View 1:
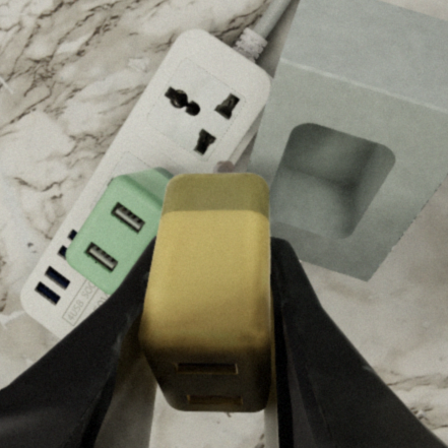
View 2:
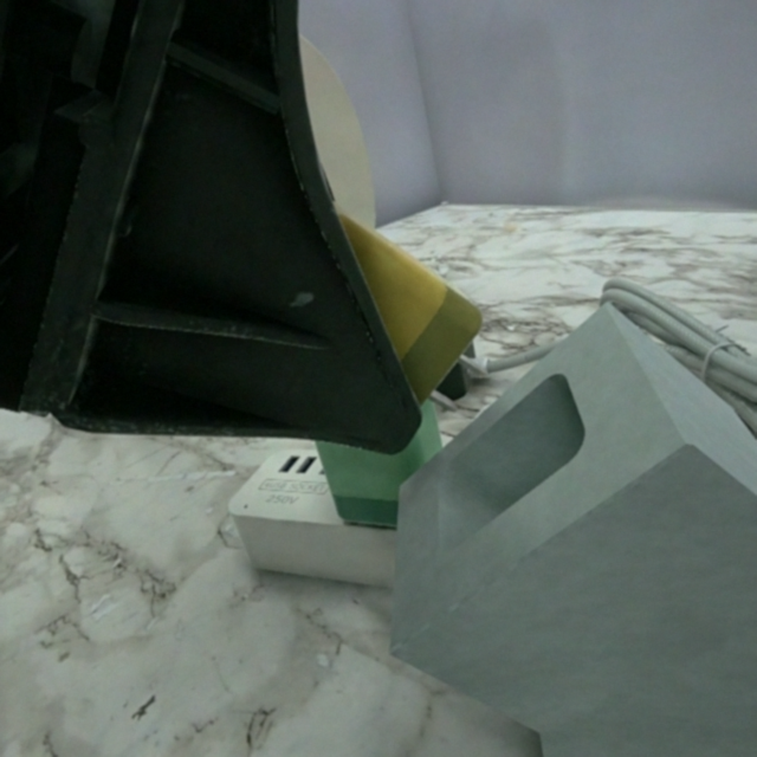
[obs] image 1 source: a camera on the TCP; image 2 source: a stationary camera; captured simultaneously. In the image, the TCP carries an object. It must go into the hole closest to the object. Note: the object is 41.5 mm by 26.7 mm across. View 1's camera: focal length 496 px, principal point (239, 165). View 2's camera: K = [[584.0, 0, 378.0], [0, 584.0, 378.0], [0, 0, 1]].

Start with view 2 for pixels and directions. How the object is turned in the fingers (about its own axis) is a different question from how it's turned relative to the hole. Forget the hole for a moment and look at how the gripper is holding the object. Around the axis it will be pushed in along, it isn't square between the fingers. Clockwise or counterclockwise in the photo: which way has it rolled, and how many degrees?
counterclockwise, 6 degrees
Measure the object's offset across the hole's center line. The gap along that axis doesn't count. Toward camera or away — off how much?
28 mm away from the camera.
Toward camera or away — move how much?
28 mm toward the camera.
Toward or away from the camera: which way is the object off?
Away from the camera
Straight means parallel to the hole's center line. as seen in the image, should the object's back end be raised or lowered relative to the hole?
it should be raised.
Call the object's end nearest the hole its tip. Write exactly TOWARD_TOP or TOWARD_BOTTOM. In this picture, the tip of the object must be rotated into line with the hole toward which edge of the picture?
TOWARD_BOTTOM
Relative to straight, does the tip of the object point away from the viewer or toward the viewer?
away
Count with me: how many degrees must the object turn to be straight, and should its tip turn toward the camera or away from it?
11 degrees, toward the camera.
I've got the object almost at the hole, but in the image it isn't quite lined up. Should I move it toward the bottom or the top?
bottom
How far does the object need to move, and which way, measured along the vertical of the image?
10 mm toward the bottom
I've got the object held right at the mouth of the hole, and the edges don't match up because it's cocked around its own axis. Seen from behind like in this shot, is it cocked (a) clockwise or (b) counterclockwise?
b
